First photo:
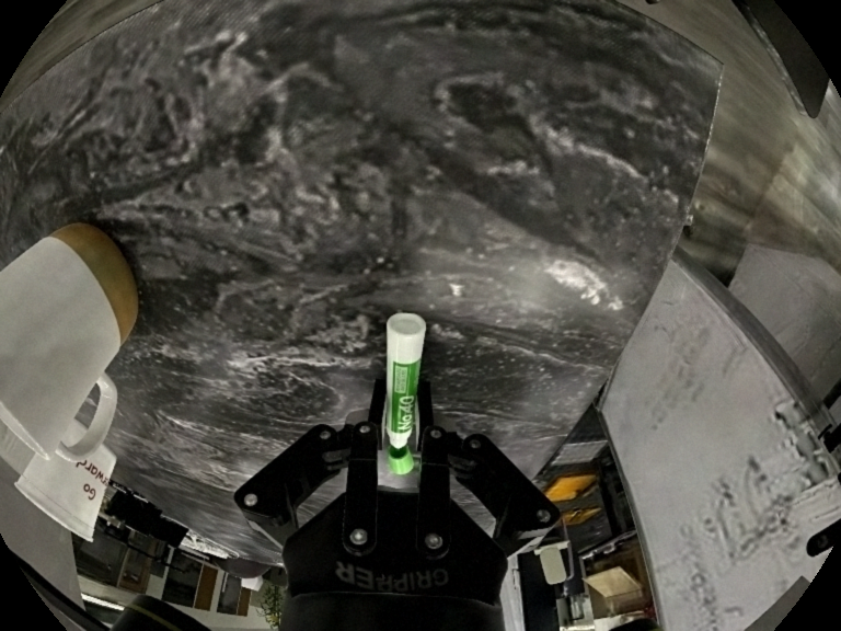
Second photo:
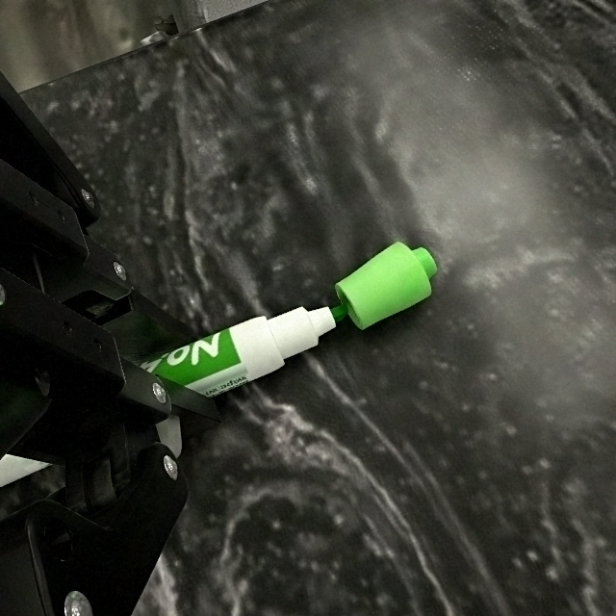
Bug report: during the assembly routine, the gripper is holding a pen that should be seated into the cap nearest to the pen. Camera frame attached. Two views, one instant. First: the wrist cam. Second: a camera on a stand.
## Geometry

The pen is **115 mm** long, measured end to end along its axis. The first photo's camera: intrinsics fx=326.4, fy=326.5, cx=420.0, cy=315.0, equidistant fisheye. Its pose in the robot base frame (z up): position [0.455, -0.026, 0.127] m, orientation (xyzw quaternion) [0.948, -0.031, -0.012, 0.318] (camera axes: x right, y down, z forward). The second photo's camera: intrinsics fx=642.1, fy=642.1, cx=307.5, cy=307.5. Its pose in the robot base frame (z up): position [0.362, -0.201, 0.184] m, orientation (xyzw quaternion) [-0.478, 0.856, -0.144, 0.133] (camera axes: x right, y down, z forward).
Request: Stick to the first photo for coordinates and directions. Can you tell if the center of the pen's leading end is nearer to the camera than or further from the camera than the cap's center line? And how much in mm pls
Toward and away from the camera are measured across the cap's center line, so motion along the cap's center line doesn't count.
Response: Further, 0.5 mm
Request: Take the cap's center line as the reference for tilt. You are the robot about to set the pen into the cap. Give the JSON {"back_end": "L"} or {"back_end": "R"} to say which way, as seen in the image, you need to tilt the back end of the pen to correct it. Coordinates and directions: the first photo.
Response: {"back_end": "L"}
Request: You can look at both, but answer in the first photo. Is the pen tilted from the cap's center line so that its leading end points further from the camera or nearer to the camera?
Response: Further
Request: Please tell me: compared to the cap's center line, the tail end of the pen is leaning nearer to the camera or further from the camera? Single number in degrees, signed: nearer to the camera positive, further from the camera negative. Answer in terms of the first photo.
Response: 2.2
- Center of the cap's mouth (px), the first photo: [397, 450]
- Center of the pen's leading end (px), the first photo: [397, 449]
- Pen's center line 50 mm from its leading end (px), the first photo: [400, 409]
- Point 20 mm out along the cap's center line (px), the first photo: [394, 435]
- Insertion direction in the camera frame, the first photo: [0.07, 0.80, 0.60]
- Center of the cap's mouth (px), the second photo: [348, 307]
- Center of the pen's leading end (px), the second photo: [347, 309]
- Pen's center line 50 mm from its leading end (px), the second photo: [188, 374]
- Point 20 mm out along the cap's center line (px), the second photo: [289, 342]
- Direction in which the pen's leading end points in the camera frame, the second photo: [0.92, -0.38, 0.06]
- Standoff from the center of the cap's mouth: 0.5 mm
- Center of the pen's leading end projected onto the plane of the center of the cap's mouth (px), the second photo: [348, 308]
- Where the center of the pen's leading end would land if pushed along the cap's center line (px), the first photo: [397, 449]
